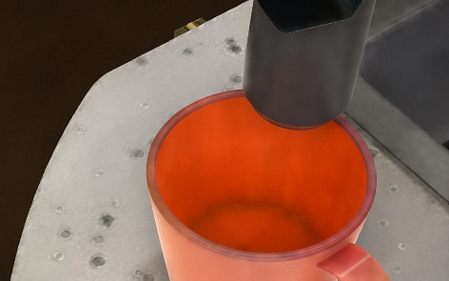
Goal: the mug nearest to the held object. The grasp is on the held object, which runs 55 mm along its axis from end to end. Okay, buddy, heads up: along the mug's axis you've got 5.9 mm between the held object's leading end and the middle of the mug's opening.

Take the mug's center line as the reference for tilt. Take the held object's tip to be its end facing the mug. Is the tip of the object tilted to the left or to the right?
The tip is tilted to the left.

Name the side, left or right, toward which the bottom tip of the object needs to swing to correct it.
right

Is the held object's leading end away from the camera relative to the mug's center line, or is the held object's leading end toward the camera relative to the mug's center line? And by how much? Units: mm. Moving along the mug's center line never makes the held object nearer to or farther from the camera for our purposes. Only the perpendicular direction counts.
20.9 mm away

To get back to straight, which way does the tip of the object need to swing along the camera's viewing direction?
Toward the camera

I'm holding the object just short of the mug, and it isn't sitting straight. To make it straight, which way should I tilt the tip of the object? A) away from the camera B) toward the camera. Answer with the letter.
B

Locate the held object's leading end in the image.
(294, 95)

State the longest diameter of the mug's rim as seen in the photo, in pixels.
213

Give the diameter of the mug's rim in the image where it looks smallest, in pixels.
158

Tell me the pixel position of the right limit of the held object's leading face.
(343, 102)

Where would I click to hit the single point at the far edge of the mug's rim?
(270, 93)

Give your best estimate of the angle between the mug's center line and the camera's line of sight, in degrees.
42

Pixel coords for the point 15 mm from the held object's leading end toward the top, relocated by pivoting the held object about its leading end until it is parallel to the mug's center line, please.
(299, 52)

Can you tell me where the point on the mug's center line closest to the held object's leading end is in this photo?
(262, 152)

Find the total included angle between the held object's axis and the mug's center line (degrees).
4
